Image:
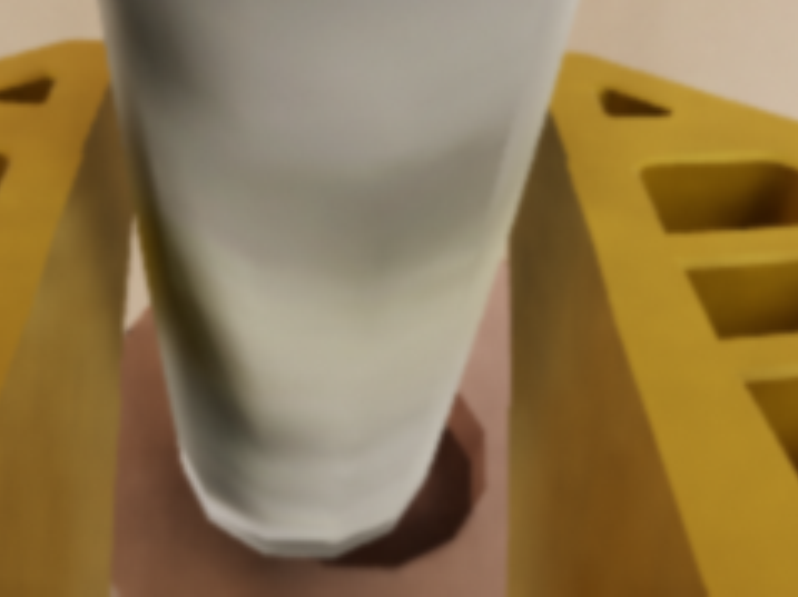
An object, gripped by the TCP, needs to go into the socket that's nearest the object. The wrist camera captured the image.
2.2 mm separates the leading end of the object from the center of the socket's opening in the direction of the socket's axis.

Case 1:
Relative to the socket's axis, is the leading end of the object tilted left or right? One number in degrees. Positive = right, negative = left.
-1
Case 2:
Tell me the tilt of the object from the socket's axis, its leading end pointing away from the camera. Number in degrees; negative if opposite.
+1
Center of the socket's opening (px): [364, 458]
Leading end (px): [305, 448]
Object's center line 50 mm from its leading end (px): [329, 258]
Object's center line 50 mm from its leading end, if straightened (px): [322, 247]
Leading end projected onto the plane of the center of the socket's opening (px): [305, 454]
